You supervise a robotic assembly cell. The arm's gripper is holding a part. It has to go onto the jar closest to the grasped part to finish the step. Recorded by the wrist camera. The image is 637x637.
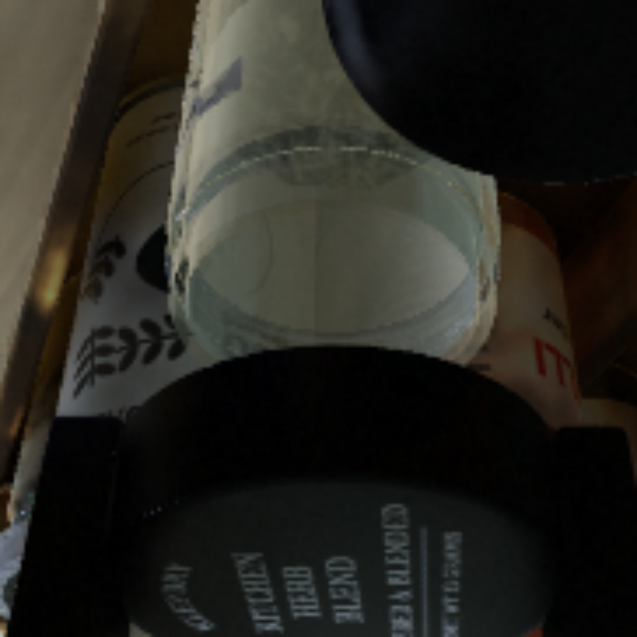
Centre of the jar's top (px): (332, 314)
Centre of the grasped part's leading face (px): (337, 476)
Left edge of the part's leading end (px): (117, 474)
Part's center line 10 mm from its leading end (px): (336, 558)
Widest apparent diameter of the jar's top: 324 px
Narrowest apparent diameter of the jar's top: 206 px
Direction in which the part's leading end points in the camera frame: [0.00, -0.79, 0.61]
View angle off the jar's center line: 51 degrees
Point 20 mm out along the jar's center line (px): (331, 439)
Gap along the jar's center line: 31 mm
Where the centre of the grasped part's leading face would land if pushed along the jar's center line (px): (338, 271)
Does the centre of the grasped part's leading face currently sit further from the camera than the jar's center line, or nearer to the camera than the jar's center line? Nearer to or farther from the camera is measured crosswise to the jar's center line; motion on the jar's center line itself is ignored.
Nearer
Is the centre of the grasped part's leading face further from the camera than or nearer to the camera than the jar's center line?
Nearer
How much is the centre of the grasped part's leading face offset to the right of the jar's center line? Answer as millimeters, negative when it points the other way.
1
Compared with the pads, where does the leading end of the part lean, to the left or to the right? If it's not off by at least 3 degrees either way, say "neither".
neither
